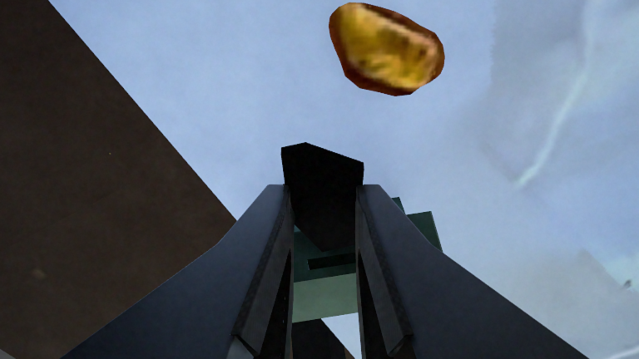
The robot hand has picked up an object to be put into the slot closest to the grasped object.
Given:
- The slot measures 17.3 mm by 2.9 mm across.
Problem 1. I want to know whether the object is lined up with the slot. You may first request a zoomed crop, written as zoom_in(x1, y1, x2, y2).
zoom_in(240, 100, 420, 280)
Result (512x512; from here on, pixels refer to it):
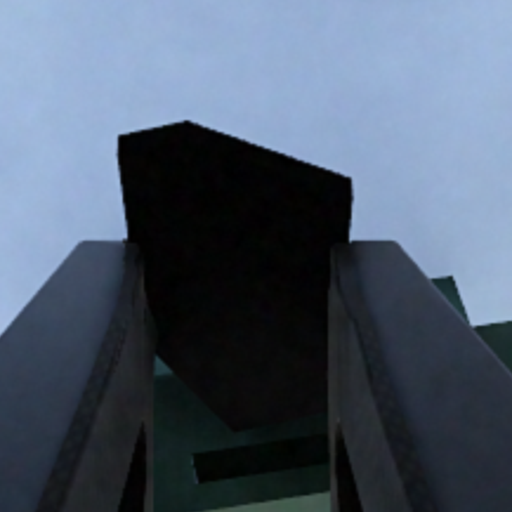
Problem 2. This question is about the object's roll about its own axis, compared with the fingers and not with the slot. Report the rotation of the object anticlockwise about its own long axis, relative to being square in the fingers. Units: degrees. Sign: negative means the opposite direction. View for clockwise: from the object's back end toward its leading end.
0
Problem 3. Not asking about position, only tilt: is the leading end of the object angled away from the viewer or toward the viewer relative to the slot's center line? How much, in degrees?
8° toward
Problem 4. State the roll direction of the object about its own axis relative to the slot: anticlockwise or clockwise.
clockwise
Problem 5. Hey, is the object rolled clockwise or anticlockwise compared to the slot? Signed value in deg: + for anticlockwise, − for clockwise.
-7
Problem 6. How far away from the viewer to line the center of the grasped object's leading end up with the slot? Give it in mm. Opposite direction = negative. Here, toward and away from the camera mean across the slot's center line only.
-2.0
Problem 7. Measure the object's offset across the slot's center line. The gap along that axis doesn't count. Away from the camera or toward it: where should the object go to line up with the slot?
Toward it
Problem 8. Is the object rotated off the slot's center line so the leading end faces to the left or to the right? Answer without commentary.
right
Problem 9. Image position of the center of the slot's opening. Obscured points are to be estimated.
(290, 453)
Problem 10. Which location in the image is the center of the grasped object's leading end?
(265, 421)
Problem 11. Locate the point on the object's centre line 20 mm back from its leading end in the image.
(230, 283)
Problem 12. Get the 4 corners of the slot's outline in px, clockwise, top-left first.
(191, 454), (383, 424), (389, 453), (195, 484)
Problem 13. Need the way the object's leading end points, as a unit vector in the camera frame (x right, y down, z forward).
[0.15, 0.63, 0.76]
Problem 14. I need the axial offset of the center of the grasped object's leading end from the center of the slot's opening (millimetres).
3.0
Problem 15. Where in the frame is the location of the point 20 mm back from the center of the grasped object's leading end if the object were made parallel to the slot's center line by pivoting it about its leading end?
(251, 311)
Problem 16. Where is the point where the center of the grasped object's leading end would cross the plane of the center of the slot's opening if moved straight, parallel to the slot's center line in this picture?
(267, 435)
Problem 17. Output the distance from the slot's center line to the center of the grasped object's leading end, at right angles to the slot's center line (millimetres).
2.7
